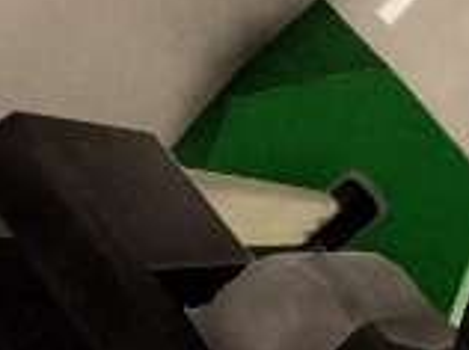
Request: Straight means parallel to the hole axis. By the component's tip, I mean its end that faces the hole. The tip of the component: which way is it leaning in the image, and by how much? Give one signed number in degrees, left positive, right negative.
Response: -15°
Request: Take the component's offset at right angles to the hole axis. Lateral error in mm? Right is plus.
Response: -1.5 mm
